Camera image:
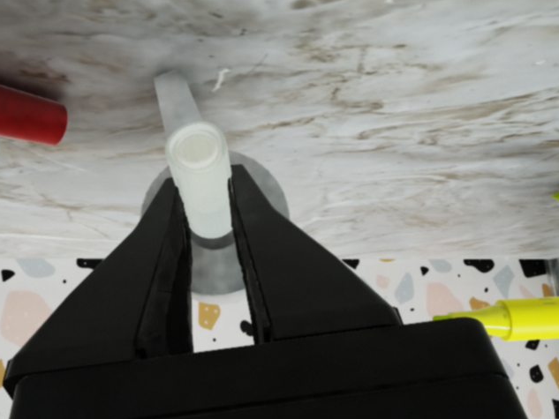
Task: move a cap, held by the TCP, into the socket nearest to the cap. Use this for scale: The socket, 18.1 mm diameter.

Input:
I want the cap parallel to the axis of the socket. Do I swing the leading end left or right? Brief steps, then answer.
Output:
Leading end at (212, 214)
30 mm back along its center line: (199, 160)
If it were straight, that would be at (206, 187)
The difference has a component of 7.4 px left
At about 4.12 px/mm, that's 7.4 / 4.12 = 1.8 mm
Its rear end leans asin(1.8 / 30) = 3° that way, so its leading end points right
So: left
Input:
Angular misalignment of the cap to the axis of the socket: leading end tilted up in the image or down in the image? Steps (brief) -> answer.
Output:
Leading end at (212, 214)
30 mm back along its center line: (199, 160)
If it were straight, that would be at (206, 187)
The difference has a component of 28.8 px up in the image
At about 3.94 px/mm, that's 28.8 / 3.94 = 7.3 mm
Its rear end leans asin(7.3 / 30) = 14° that way, so its leading end points down in the image
So: down
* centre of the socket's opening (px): (214, 220)
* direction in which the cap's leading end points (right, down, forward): [0.07, 0.50, 0.86]
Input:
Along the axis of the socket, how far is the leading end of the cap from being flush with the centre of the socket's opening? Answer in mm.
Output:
Unclear when looking along the axis: about 0 to 12 mm. A look from the side would settle it.
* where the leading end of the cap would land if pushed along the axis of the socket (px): (213, 220)
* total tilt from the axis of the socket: 15°
